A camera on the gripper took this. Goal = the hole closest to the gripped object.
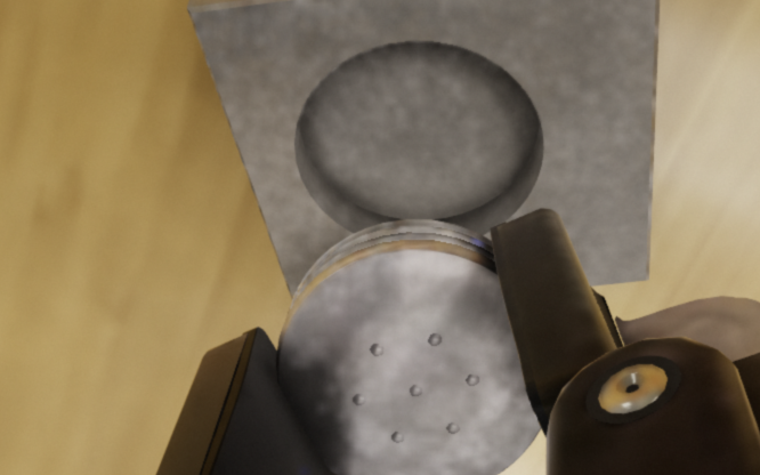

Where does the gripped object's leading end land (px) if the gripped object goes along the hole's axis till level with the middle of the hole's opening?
[418, 189]
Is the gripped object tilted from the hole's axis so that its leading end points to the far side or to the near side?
Far side
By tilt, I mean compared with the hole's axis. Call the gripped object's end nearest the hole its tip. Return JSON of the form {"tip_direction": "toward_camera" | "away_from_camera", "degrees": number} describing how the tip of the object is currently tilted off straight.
{"tip_direction": "away_from_camera", "degrees": 22.8}
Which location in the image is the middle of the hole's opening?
[419, 155]
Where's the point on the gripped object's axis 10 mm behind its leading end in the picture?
[416, 387]
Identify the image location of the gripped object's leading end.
[417, 347]
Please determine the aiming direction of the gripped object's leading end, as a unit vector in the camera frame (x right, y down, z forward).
[-0.02, -0.42, 0.91]
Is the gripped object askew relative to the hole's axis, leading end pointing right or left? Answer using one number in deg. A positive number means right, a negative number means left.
0.7
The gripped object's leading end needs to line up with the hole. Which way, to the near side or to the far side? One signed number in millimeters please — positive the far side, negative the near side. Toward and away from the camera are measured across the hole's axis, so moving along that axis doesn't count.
-6
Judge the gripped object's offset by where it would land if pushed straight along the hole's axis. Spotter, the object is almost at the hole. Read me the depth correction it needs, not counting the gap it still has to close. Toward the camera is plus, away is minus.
+6 mm
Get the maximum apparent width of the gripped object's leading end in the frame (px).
265 px
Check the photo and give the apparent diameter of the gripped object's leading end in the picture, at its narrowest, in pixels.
241 px
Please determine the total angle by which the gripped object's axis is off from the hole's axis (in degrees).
22.8°
